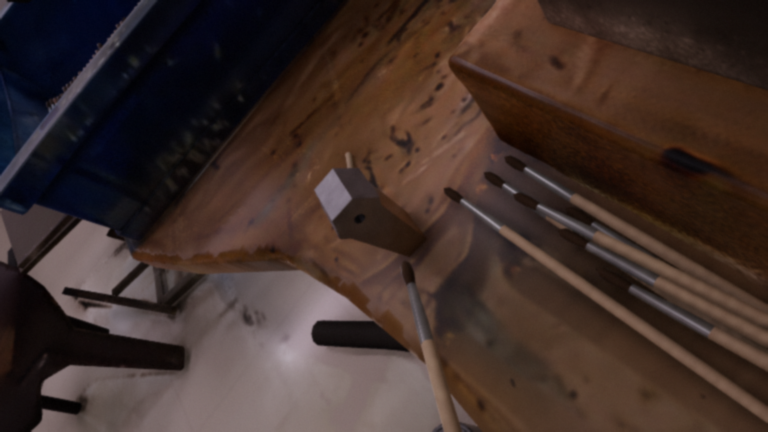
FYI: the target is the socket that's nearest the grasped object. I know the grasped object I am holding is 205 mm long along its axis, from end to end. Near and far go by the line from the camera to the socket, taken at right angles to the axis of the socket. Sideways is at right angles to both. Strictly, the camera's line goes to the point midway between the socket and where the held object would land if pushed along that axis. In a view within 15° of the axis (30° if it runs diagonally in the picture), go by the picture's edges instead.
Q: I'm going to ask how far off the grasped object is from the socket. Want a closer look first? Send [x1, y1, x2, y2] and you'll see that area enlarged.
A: [330, 190, 460, 320]
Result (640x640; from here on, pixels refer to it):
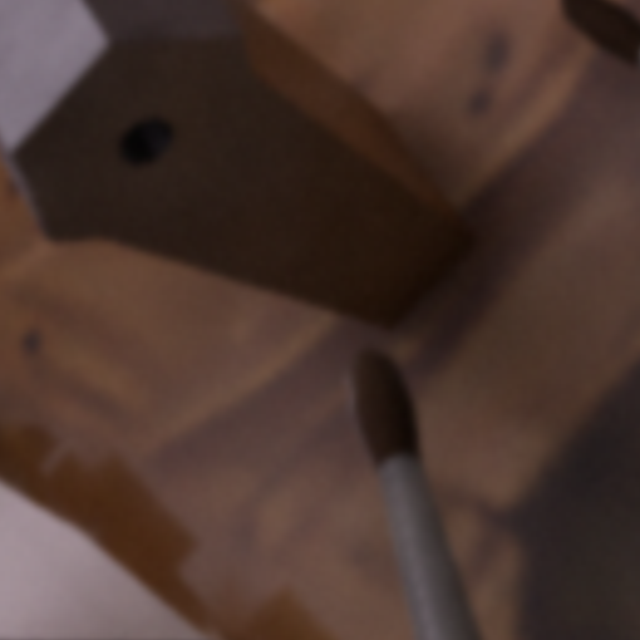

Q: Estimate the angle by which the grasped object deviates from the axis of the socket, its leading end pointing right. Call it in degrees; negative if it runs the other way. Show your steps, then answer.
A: Leading end at (364, 346)
30 mm back along its center line: (426, 559)
If it were straight, that would be at (507, 558)
The difference has a component of 68.8 px left
At about 10.46 px/mm, that's 68.8 / 10.46 = 6.6 mm
Its tail end leans asin(6.6 / 30) = 13° that way, so its leading end points right
Answer: +13

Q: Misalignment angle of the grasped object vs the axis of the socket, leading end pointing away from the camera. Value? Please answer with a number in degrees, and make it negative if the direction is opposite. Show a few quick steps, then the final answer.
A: If it were straight, the grasped object would be seen about 55° from end-on
It's seen about 44° from end-on
Its tail end leans 55 - 44 = 11° closer to the camera, so its leading end points farther from the camera
Answer: +11

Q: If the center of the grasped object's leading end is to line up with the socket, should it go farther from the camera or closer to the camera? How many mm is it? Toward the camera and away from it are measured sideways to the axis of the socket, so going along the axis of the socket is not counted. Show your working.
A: Leading end at (364, 346), socket at (146, 141)
Gap along the axis ≈ 34.6 mm
Pushed straight in, it lands at (226, 140)
Its miss has a component of 42.5 px farther from the camera
Scale that way ≈ 5.87 px/mm
Offset = 42.5 / 5.87 = 7.2 mm
Answer: 7.2 mm closer
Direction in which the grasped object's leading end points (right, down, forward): [-0.16, -0.60, 0.78]
